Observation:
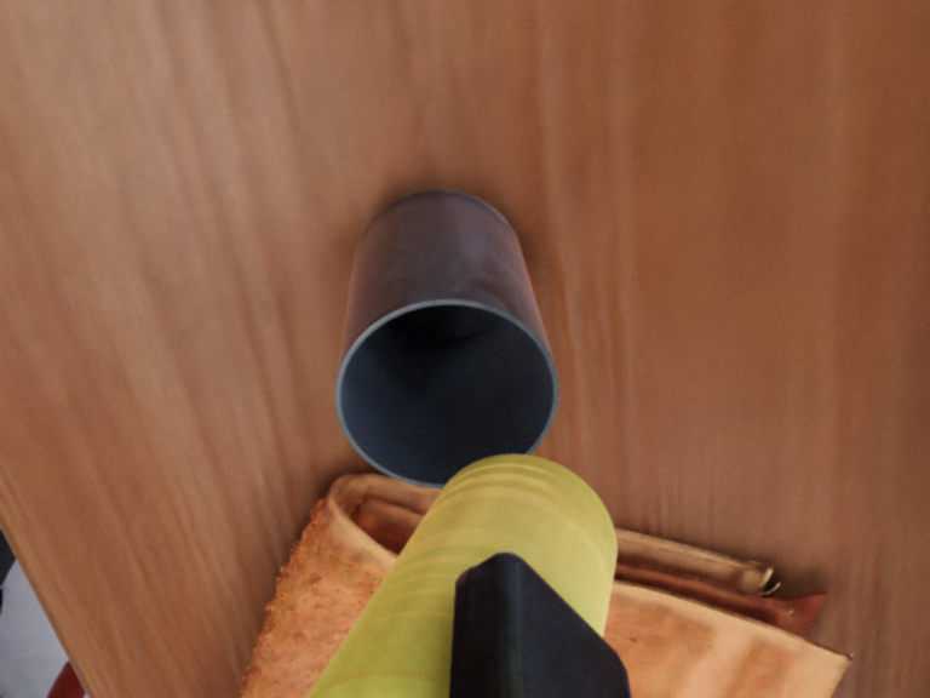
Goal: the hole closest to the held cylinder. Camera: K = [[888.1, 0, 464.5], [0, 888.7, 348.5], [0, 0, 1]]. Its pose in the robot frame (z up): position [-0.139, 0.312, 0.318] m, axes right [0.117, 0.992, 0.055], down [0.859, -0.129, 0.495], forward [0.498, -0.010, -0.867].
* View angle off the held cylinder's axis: 30°
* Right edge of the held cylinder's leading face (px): (617, 542)
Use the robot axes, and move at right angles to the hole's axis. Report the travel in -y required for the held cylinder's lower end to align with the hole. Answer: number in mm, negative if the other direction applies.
9.8
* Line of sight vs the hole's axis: 33°
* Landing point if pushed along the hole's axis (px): (498, 398)
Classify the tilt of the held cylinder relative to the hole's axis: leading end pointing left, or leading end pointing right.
Right
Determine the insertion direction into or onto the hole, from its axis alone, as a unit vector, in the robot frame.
[0.00, 0.00, -1.00]
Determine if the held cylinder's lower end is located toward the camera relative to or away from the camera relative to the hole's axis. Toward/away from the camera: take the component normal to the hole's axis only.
Away
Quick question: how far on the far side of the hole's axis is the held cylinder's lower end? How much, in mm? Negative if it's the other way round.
1.1
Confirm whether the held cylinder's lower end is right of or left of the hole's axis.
Right
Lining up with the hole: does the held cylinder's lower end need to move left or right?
Left
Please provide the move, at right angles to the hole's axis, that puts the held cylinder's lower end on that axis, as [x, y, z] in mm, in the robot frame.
[-1.2, -9.8, 0.0]
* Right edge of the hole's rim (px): (553, 387)
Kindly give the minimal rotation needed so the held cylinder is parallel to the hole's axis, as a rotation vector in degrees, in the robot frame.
[-16, 16, 0]
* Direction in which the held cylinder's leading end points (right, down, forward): [0.24, -0.26, 0.93]
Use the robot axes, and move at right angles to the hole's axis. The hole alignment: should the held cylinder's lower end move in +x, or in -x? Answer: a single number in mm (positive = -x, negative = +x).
1.2
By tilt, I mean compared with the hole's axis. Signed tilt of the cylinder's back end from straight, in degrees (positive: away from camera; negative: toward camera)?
-16°
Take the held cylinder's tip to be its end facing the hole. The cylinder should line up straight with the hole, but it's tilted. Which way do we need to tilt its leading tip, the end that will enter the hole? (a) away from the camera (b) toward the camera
b
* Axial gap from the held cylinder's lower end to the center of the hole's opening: 41.0 mm
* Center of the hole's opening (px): (447, 399)
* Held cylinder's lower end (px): (521, 541)
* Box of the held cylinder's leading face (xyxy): [430, 453, 617, 626]
